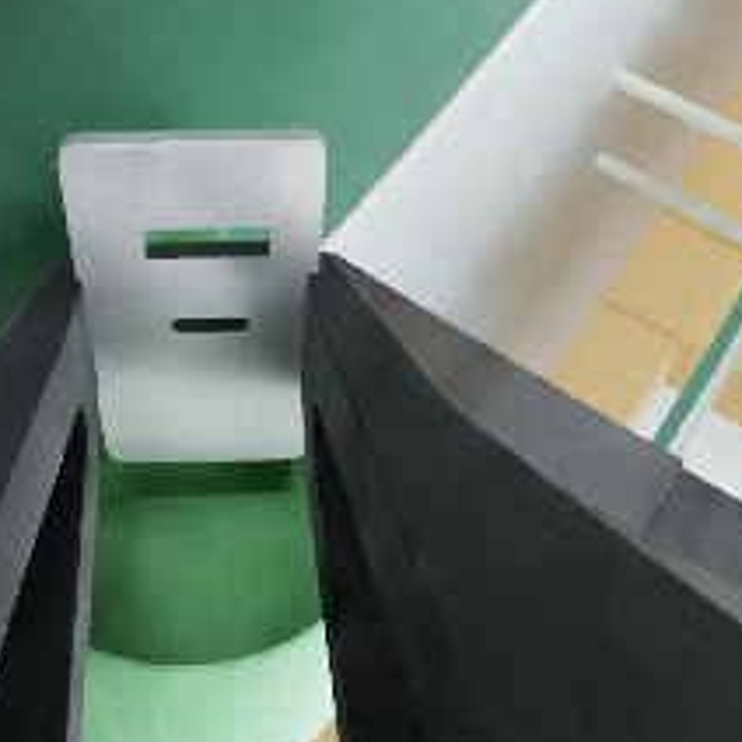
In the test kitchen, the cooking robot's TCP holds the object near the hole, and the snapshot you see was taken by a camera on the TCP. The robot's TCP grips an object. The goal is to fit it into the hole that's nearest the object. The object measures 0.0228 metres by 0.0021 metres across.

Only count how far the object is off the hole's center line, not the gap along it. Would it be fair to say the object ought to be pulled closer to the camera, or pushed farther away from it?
pulled
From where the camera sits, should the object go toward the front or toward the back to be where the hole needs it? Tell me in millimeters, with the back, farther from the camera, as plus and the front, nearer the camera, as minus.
-1.6 mm
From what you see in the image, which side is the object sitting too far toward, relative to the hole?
The right
